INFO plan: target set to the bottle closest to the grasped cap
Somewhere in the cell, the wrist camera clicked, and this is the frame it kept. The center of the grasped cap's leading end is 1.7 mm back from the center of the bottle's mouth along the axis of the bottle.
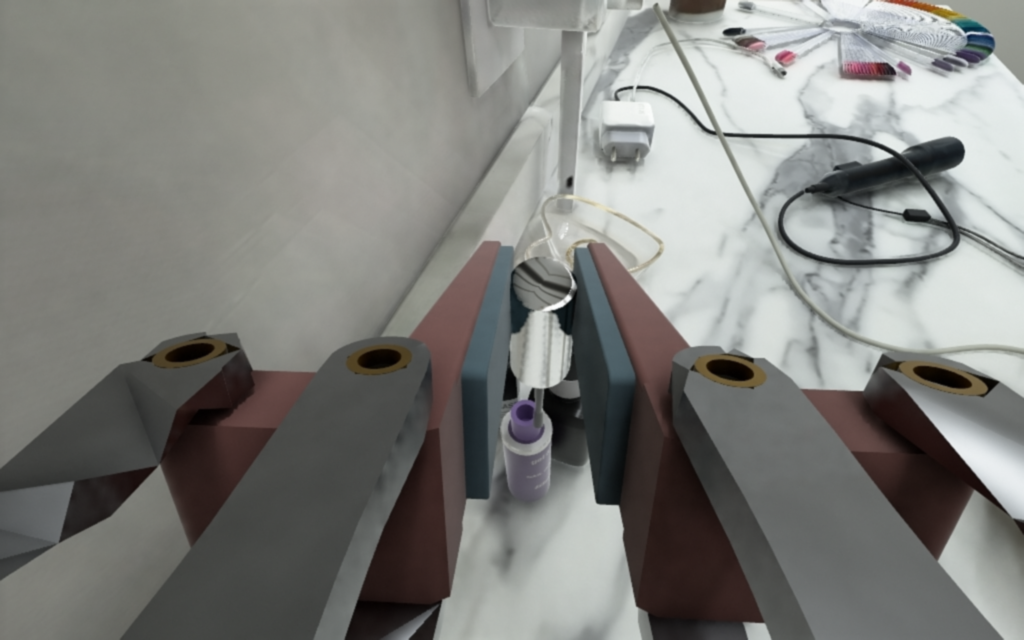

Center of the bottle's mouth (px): [525, 412]
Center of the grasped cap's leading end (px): [538, 423]
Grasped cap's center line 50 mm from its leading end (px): [540, 357]
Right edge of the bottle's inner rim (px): [535, 412]
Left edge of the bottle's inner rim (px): [515, 412]
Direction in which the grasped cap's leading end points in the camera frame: [0.04, 0.54, 0.84]
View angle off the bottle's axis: 30.7°
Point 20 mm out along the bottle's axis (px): [524, 381]
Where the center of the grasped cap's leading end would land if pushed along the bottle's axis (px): [538, 425]
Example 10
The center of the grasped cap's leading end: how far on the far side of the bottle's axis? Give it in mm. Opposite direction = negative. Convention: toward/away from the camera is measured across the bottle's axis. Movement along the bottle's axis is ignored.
-5.4
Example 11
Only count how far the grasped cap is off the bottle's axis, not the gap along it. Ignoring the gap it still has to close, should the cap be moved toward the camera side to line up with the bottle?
No
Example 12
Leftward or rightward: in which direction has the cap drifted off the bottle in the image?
Rightward
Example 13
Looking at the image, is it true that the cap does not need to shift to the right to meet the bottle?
Yes
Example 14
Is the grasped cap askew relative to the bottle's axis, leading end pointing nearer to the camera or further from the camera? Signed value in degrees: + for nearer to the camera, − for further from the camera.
-9.3
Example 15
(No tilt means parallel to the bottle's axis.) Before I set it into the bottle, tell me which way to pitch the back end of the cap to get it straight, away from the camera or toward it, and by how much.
Away from the camera by 9.3°
